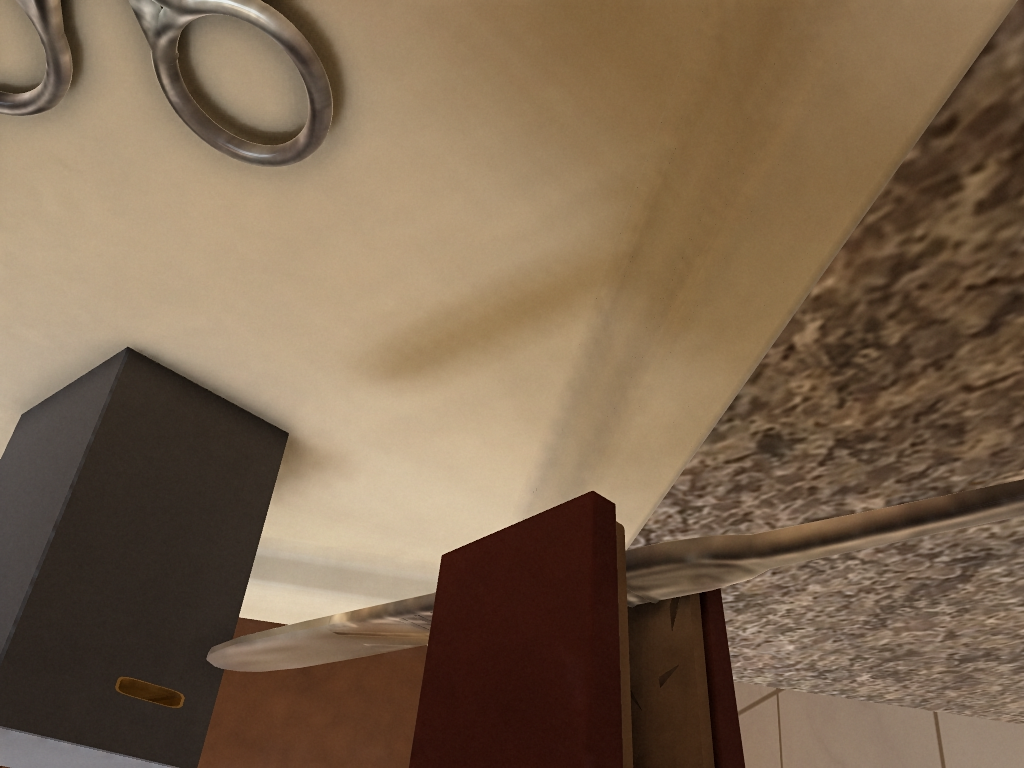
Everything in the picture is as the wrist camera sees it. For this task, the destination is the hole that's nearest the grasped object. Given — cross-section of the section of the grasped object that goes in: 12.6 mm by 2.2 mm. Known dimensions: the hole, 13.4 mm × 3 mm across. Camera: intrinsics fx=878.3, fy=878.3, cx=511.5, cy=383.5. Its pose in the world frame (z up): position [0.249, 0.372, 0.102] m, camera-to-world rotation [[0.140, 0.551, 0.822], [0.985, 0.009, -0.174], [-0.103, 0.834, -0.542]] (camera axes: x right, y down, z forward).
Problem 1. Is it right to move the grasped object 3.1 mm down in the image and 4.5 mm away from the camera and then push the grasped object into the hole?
Not yet. Tilt the grasped object's tail end 3° away from the camera, pivoting on its leading end. Then make that move, and guide it straight in.
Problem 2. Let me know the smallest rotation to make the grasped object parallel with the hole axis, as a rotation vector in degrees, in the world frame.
[-1, 0, -3]
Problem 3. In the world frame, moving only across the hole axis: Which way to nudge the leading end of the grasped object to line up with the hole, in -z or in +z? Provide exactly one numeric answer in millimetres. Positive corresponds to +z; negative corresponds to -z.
+1.1
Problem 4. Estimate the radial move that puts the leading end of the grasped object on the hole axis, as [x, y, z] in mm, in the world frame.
[4.5, 2.9, 1.1]
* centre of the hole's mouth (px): x=150, y=692
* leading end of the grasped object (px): x=219, y=663
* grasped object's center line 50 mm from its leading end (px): x=402, y=625
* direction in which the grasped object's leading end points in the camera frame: [-0.71, 0.30, 0.63]
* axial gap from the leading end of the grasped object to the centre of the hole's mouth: 31.9 mm
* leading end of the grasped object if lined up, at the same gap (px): x=243, y=677
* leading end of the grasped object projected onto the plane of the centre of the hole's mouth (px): x=127, y=680
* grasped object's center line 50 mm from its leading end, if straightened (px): x=418, y=626
